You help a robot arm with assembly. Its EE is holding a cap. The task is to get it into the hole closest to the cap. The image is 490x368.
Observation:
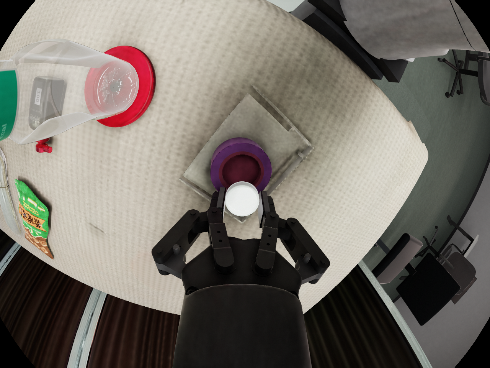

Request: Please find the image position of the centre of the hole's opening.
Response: (241, 173)
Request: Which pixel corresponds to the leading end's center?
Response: (242, 197)
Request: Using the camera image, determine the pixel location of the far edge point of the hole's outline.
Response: (246, 190)
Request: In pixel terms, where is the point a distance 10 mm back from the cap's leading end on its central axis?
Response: (242, 200)
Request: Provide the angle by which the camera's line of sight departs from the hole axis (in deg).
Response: 24°
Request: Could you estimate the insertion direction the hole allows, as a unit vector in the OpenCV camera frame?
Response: [-0.14, -0.44, 0.89]
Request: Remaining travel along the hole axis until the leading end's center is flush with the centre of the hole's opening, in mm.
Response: Unclear at this size: about 0 to 13 mm. A closer look would settle it.
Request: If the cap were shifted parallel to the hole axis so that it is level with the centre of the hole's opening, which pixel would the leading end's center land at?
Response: (241, 195)
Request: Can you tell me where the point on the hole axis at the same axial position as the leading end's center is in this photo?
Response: (242, 175)
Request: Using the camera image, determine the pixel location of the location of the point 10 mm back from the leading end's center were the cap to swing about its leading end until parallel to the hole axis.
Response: (243, 201)
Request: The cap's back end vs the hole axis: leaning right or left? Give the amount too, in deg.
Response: left, 5°
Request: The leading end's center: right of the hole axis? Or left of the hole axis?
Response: left
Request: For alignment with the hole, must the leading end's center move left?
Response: no
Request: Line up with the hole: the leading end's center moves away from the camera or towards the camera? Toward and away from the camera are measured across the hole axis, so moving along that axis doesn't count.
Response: towards
